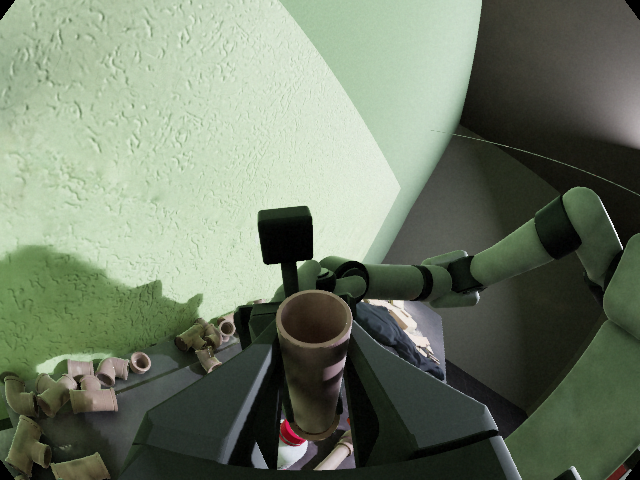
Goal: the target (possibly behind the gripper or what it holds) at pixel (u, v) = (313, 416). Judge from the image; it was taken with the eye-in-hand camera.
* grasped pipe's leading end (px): (314, 415)
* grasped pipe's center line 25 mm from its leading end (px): (314, 403)
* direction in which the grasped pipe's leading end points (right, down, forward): [-0.01, 0.82, 0.57]
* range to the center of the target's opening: 20.0 cm
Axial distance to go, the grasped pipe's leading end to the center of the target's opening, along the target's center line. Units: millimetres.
Unclear when looking along the axis: roughly 7 to 28 mm. A look from the side would help.
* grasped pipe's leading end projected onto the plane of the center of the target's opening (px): (314, 418)
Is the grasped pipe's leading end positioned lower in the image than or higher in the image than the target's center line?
lower
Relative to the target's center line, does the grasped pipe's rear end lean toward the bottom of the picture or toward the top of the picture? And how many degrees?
4 deg up
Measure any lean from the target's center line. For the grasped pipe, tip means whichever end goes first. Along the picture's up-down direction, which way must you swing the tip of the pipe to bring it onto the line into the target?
Upward
